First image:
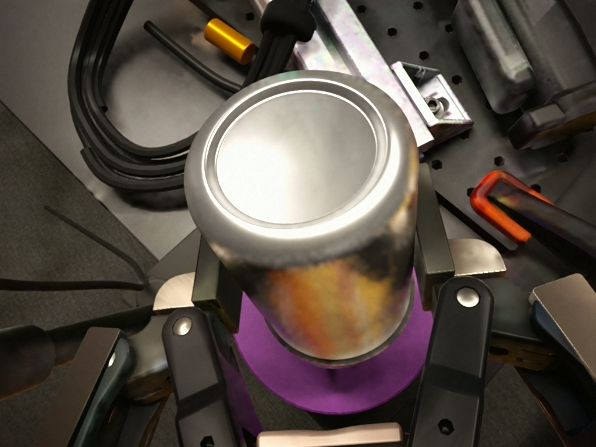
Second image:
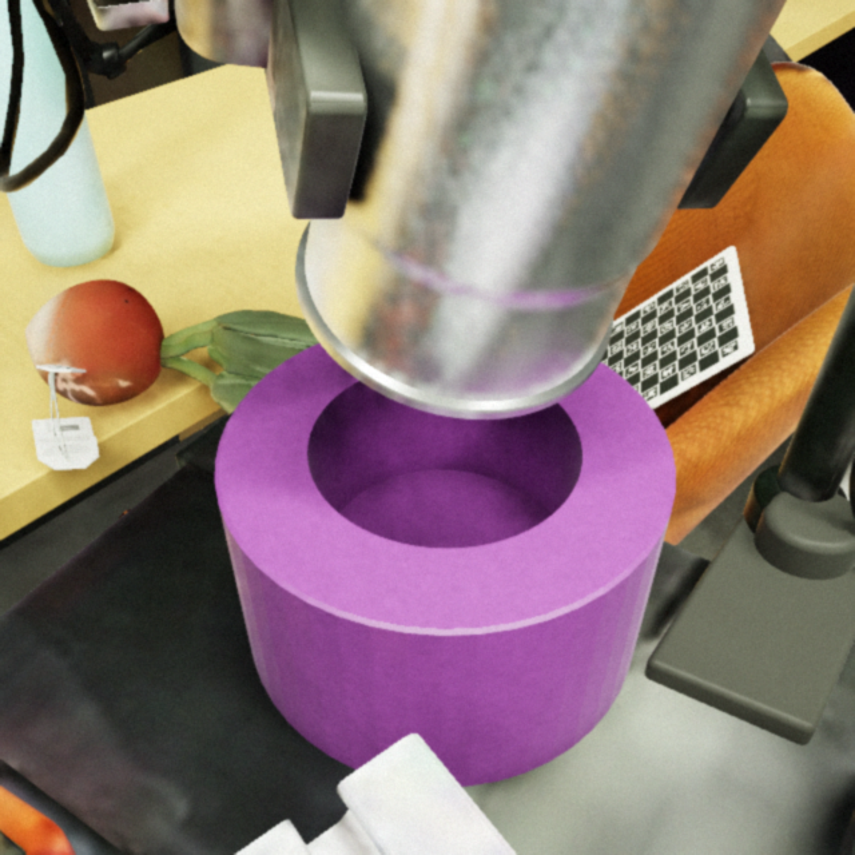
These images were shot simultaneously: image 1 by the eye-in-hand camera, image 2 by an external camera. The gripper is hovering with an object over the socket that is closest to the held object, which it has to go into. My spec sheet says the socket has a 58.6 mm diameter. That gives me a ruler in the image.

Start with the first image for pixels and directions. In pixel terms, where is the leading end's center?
(335, 286)
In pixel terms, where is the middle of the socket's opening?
(333, 302)
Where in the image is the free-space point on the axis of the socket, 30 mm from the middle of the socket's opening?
(336, 298)
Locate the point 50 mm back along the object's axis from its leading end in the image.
(315, 222)
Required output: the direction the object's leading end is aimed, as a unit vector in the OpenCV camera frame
[0.18, 0.47, 0.86]
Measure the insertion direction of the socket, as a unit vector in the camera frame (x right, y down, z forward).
[0.04, 0.22, 0.98]
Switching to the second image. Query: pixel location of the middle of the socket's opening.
(444, 443)
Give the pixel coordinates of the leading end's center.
(456, 286)
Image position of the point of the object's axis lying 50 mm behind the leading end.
(537, 29)
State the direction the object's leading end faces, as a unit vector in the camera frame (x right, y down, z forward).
[-0.19, 0.55, 0.81]
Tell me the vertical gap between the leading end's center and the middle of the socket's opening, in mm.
41.6 mm
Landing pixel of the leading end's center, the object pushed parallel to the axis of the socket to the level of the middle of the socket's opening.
(452, 455)
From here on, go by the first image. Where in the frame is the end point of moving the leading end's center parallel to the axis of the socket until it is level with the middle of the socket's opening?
(331, 293)
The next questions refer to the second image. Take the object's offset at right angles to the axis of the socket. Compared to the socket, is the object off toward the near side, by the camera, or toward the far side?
Toward the near side, 3.7 mm.
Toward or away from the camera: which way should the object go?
Away from the camera
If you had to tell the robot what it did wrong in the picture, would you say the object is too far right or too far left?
I'd say it's too far right.
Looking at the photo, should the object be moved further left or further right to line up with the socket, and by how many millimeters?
Further left, 1.7 mm
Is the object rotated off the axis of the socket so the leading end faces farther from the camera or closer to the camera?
farther
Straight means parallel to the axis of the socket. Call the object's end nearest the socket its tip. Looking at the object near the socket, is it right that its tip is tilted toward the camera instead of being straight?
No
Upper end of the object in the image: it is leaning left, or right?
right
